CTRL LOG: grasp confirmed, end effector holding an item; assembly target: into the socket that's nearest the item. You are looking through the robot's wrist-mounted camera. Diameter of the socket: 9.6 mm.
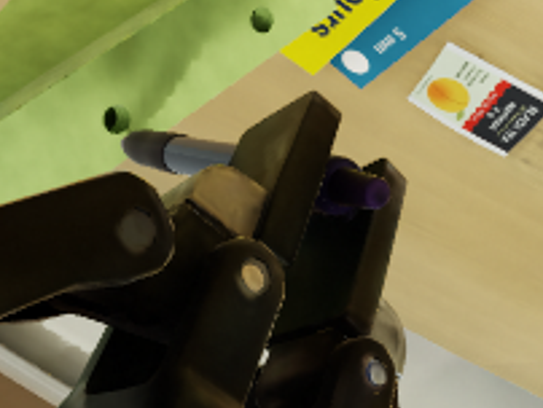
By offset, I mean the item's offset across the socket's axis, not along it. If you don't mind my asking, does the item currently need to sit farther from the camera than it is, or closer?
closer
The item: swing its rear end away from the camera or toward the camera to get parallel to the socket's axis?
away
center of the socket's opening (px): (116, 119)
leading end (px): (125, 143)
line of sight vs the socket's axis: 21 degrees
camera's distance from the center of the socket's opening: 25.3 cm
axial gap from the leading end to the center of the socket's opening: 2.4 mm
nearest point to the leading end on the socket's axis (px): (119, 119)
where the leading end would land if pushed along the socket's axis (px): (123, 142)
